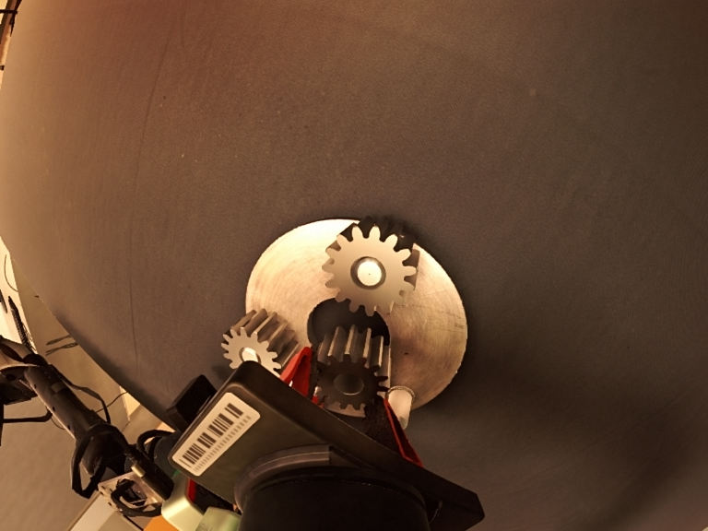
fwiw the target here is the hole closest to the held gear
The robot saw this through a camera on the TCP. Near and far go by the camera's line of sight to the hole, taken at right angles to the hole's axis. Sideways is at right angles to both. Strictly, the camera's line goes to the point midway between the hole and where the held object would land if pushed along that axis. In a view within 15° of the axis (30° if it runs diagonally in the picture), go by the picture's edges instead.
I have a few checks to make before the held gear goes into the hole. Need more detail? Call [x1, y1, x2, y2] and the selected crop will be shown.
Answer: [270, 240, 470, 440]
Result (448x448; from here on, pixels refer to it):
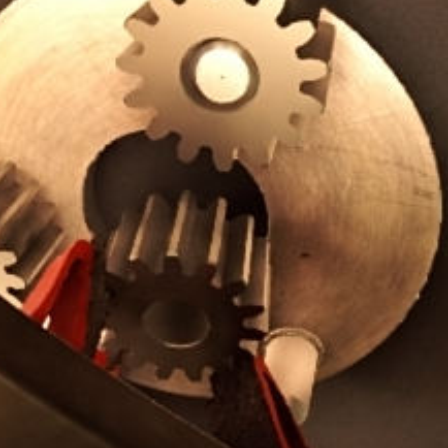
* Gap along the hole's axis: 4.9 mm
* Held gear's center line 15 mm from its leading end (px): (181,295)
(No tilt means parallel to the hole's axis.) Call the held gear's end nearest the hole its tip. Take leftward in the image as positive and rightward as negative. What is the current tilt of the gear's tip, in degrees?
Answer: 7°
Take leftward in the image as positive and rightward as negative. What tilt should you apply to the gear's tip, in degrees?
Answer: -7°
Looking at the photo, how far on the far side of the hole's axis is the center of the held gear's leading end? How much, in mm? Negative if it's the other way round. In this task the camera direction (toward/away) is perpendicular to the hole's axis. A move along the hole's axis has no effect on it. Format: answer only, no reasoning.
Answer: +6.0
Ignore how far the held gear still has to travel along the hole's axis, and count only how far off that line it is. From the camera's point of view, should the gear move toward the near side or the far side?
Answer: Toward the near side.
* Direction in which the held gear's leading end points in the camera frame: [0.13, -0.38, 0.92]
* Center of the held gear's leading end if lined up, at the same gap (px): (167,226)
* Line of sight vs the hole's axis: 36 degrees
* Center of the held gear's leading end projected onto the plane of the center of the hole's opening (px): (194,246)
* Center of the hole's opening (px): (172,216)
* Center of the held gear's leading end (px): (189,257)
